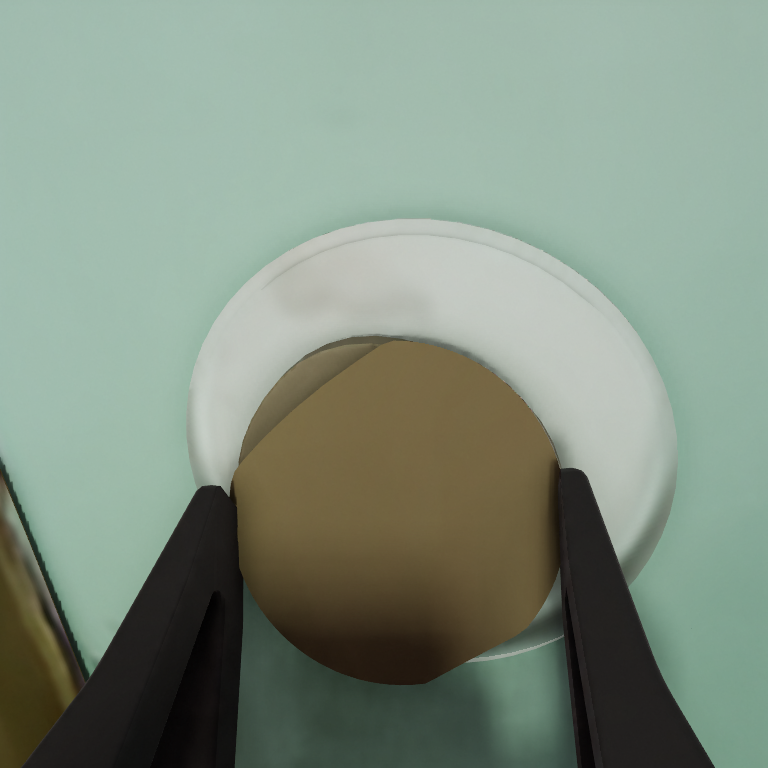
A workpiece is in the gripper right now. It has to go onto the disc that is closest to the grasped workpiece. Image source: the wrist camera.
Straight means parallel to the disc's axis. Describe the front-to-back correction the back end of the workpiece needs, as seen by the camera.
Leaning away from the camera
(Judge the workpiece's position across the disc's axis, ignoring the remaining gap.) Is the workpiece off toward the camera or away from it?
toward
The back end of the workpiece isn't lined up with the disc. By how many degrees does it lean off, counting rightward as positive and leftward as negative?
-8°
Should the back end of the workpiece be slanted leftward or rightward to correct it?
It should be slanted rightward.
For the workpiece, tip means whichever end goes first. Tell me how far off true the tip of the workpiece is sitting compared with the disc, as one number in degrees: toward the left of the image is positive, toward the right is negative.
-8°
